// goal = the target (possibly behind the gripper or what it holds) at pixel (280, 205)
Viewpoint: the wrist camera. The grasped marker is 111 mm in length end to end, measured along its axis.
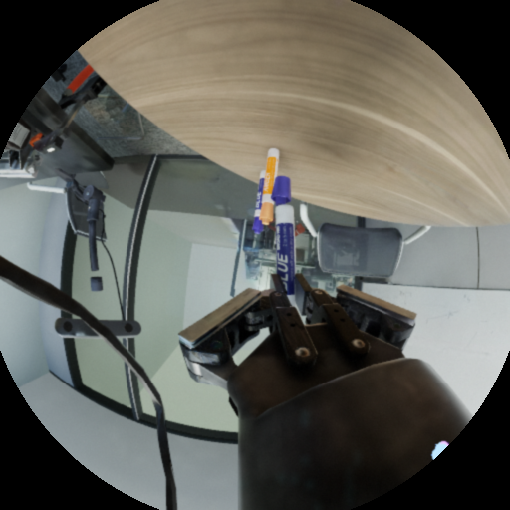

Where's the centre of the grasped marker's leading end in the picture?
[284, 207]

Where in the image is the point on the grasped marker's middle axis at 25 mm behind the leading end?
[285, 233]

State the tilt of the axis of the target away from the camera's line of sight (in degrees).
69

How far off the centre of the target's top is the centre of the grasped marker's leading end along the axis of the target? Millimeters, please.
2.2 mm

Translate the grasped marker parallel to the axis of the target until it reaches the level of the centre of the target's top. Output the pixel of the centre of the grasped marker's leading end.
[284, 205]

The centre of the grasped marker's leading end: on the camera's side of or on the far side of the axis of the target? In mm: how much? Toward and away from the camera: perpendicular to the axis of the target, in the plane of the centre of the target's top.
Can't tell exactly from this view: probably between 4.0 mm to the camera's side and 8.0 mm to the far side. I'd look again from closer, or from another side.

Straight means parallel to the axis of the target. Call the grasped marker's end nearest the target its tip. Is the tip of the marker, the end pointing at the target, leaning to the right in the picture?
No
